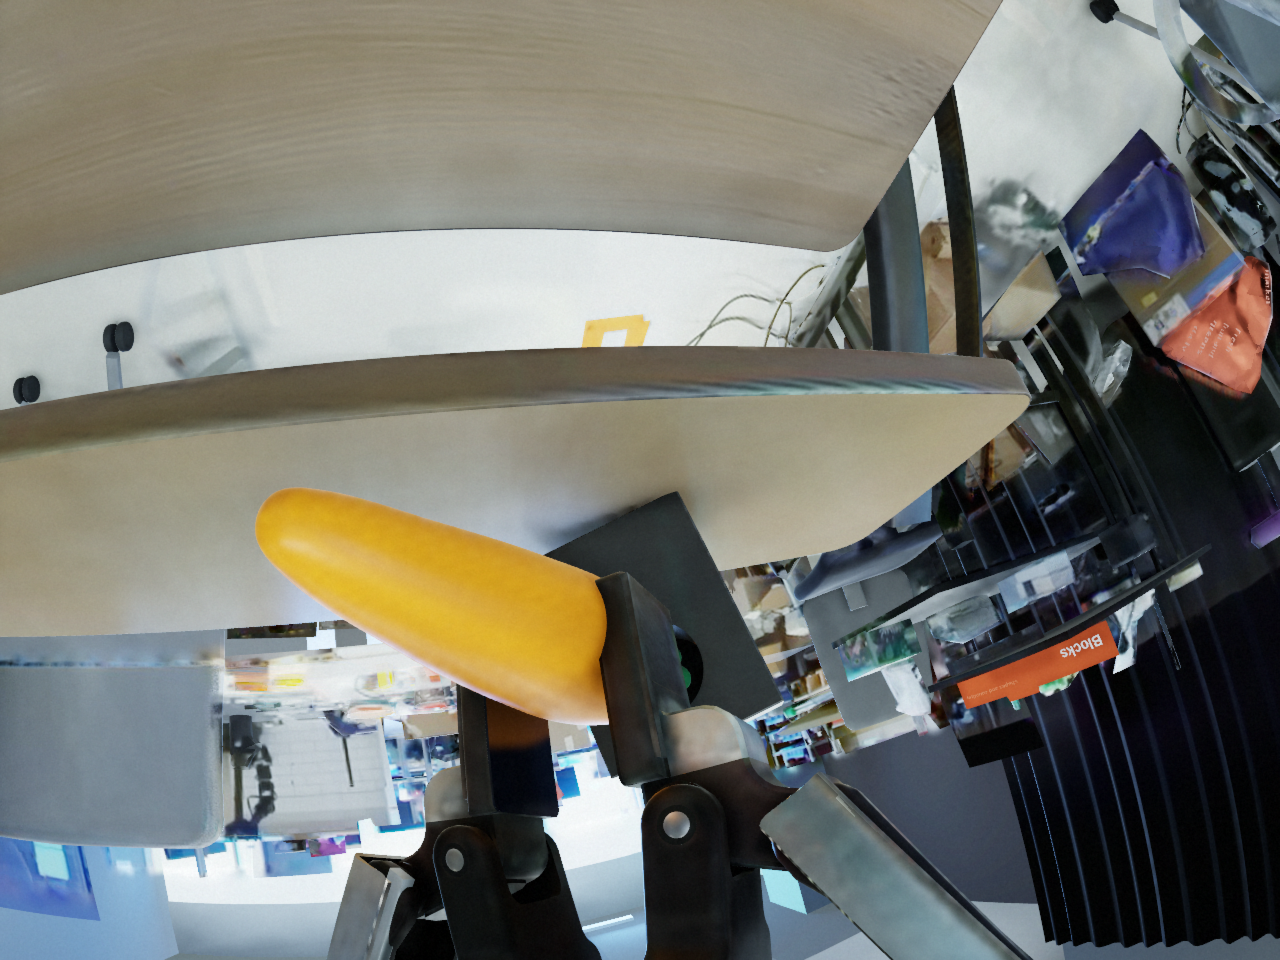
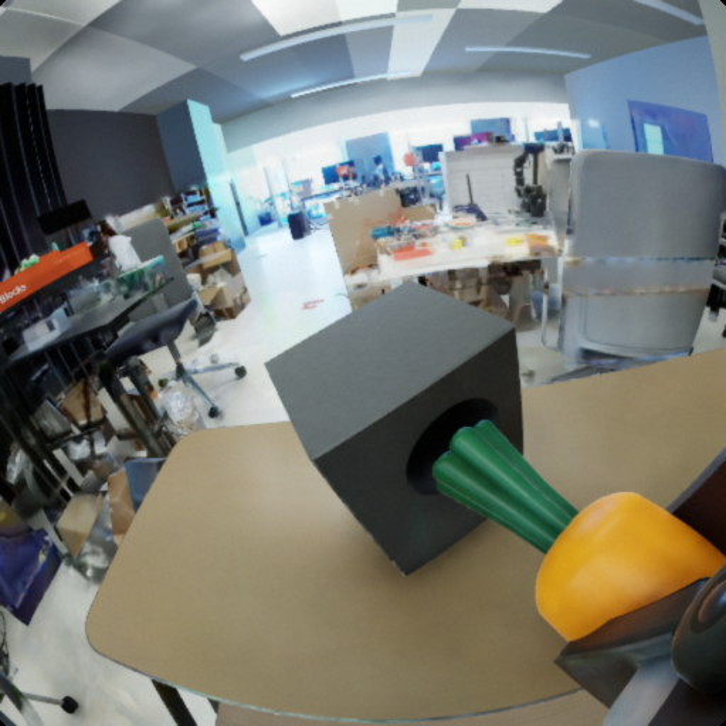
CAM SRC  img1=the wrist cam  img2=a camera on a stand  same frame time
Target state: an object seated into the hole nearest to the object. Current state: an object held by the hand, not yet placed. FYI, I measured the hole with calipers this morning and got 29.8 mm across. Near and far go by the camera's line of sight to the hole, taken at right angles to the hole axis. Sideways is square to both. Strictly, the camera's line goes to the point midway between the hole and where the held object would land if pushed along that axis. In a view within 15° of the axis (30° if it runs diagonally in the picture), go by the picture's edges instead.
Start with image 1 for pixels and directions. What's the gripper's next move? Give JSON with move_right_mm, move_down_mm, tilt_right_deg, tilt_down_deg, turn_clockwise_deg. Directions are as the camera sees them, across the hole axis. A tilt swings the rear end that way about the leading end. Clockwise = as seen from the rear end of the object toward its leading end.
{"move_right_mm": -2.3, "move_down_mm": -2.5, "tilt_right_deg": 7, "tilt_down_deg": 2, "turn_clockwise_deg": 0}
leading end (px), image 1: [657, 678]
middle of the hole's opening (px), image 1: [651, 670]
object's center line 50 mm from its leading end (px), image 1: [581, 651]
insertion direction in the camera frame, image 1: [0.21, 0.39, 0.89]
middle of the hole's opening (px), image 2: [456, 450]
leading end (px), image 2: [459, 452]
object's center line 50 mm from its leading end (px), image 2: [630, 586]
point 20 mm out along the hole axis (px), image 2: [510, 500]
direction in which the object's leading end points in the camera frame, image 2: [-0.53, -0.40, 0.74]
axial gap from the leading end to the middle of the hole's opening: 3.2 mm
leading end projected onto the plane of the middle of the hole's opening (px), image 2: [451, 445]
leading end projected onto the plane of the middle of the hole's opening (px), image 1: [659, 679]
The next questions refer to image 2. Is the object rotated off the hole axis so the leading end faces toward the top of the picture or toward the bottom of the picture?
down
